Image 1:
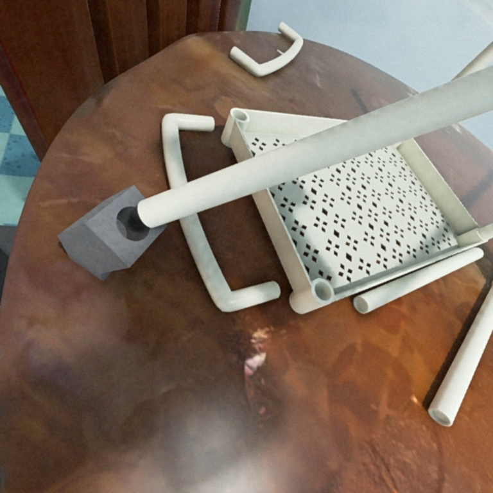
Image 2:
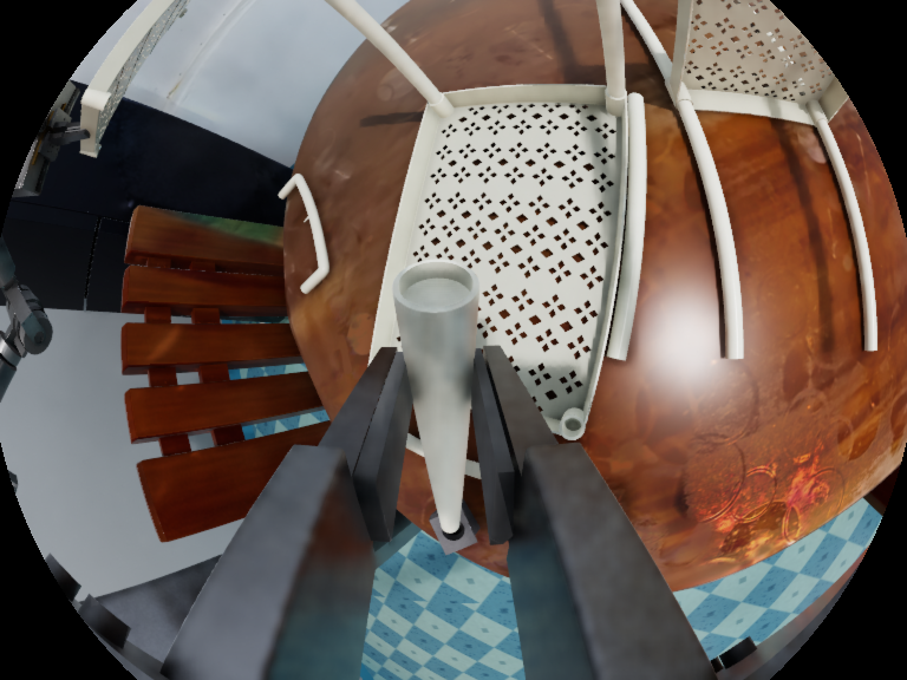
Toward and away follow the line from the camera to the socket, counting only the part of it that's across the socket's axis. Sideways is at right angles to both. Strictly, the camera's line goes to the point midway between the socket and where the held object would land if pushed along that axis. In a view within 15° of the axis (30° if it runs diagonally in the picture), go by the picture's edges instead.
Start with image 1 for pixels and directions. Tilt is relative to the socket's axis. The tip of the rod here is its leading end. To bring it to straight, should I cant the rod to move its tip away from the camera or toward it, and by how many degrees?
Tip away from the camera, 19°
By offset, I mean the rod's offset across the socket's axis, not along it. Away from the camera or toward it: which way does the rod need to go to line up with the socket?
toward
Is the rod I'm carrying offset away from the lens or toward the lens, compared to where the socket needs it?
It's offset away from the lens.
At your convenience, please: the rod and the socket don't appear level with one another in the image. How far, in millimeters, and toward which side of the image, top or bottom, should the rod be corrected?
Toward the bottom, 2.1 mm
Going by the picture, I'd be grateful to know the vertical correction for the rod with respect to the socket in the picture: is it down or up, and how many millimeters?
Down, 2.1 mm
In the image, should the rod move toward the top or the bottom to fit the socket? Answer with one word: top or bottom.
bottom
